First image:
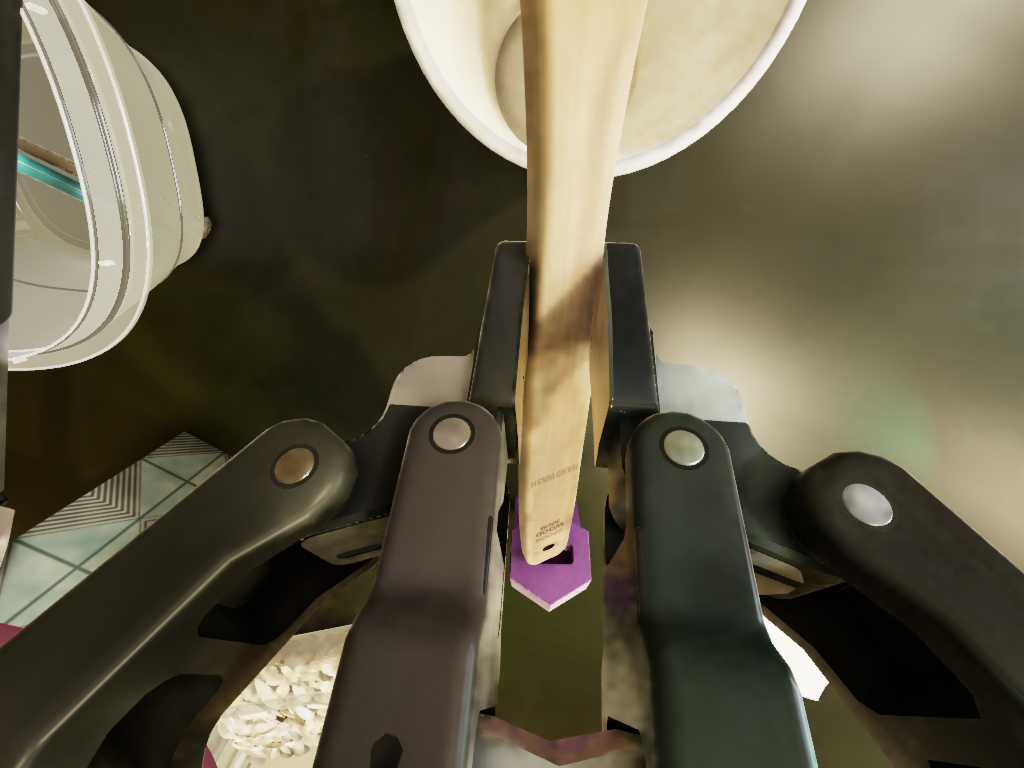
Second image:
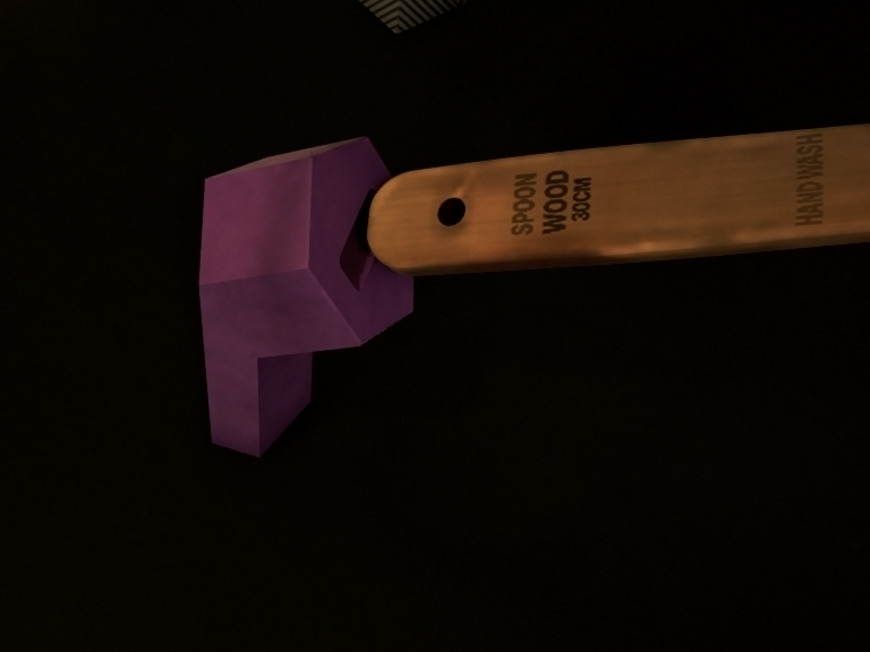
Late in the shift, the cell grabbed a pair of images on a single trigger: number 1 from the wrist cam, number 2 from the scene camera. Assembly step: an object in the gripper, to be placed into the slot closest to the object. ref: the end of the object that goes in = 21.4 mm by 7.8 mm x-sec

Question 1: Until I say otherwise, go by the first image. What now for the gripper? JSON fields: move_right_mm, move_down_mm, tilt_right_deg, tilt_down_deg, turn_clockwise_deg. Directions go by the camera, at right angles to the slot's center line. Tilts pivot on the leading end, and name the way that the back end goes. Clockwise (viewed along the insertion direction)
{"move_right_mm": 3.0, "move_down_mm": -0.1, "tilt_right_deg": -1, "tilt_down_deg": 4, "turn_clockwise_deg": 25}

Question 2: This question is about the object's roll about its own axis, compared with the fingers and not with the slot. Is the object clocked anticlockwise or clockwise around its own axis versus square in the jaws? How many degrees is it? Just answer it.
29° anticlockwise
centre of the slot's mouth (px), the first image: [550, 553]
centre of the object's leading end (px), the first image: [544, 553]
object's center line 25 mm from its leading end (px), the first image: [545, 536]
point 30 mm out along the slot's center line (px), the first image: [552, 537]
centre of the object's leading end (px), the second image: [374, 227]
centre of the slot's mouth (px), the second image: [365, 238]
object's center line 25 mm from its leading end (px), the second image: [482, 216]
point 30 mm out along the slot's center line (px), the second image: [493, 217]
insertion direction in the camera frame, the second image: [-0.86, 0.10, 0.49]
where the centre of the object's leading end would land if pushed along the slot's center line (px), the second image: [369, 228]
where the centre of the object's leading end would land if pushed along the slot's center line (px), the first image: [544, 553]
